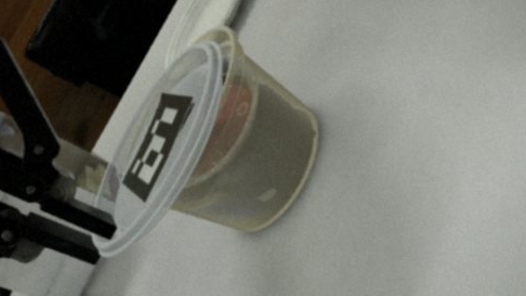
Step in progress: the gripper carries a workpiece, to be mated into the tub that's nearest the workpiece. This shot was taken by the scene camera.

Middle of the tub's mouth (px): [173, 113]
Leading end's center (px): [165, 149]
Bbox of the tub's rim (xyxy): [122, 30, 230, 201]
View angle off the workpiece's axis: 73°
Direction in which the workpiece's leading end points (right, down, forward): [0.78, 0.44, 0.44]
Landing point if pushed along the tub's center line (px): [170, 151]
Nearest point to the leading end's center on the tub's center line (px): [169, 111]
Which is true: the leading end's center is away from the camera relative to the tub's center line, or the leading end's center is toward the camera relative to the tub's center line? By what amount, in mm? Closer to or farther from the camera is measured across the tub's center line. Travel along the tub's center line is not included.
27.4 mm toward
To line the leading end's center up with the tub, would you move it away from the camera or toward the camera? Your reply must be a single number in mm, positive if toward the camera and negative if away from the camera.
-27.4
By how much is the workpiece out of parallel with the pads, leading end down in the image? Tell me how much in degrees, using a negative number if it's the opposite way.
-1
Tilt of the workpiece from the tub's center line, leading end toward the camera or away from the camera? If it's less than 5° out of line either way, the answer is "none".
none
